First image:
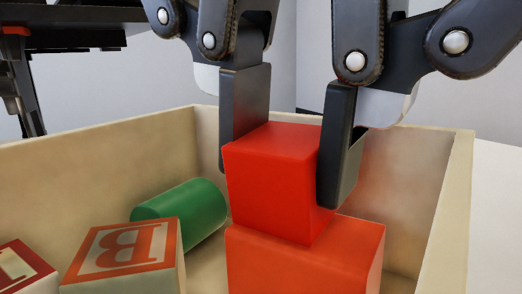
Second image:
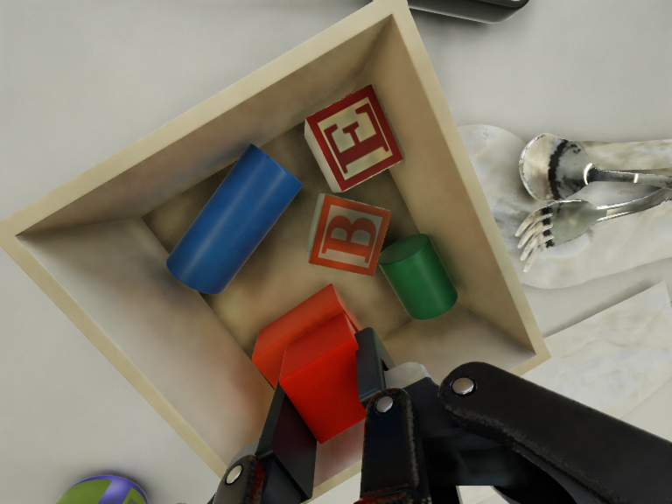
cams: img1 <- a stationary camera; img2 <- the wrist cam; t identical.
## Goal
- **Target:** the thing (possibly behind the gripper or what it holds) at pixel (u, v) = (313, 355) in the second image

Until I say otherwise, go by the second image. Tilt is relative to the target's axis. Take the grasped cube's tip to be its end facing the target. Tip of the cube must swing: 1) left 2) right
1
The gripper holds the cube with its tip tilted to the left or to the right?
The tip is tilted to the right.
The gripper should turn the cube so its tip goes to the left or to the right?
So the tip goes to the left.
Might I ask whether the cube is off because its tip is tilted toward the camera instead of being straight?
No
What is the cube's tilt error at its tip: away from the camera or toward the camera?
The tip is off by 5.8° away from the camera.
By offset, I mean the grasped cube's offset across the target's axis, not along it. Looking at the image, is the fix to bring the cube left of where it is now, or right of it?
The fix is to bring it left.
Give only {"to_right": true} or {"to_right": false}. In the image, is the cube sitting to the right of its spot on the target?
{"to_right": true}
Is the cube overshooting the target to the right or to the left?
right
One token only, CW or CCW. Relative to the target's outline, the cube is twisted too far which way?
CW
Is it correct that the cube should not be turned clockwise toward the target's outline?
Yes
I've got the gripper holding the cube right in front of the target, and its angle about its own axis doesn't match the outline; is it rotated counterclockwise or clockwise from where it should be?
It's rotated 3.6° clockwise from where it should be.
